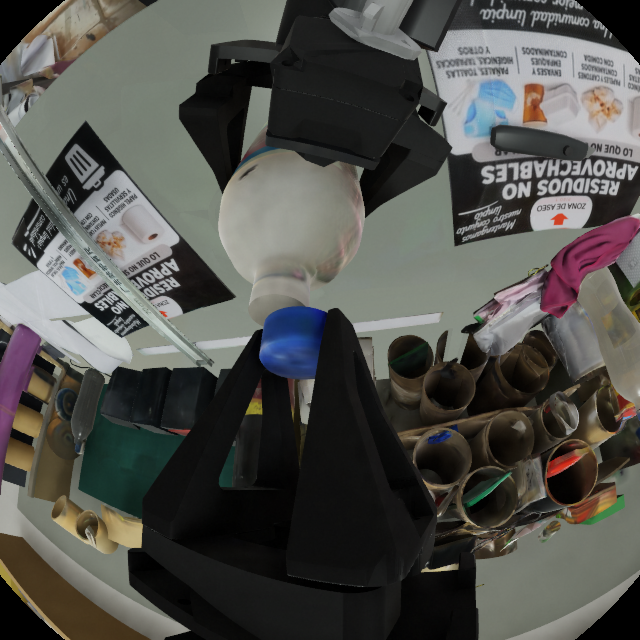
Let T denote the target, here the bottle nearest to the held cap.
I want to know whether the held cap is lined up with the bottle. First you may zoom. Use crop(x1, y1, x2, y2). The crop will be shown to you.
crop(180, 240, 390, 450)
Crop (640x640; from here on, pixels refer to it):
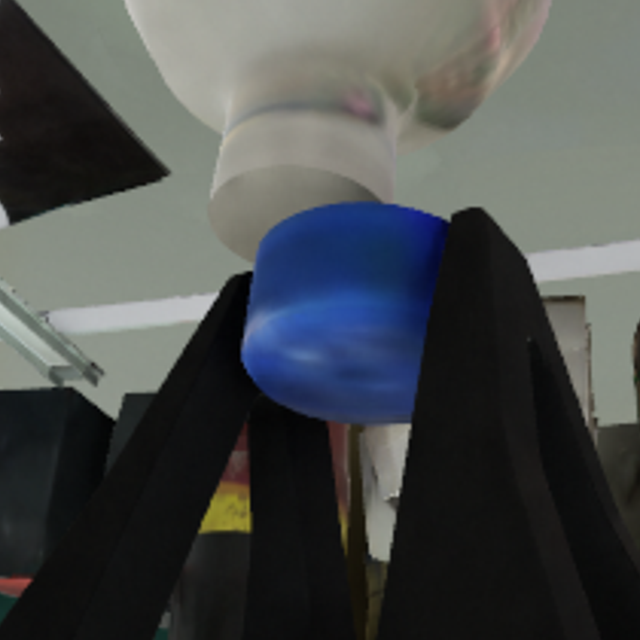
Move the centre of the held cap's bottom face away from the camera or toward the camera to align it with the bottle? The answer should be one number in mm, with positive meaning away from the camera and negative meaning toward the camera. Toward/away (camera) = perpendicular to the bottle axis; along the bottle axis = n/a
3.0
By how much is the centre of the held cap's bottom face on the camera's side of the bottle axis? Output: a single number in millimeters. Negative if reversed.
3.0
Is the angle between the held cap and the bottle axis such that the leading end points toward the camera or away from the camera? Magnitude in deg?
1° toward
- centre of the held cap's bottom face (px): [371, 270]
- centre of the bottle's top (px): [299, 224]
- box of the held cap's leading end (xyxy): [256, 201, 487, 325]
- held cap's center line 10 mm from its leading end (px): [366, 344]
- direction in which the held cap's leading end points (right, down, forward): [0.02, -0.83, 0.55]
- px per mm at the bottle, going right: 7.7
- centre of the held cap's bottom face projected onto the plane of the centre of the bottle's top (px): [374, 218]
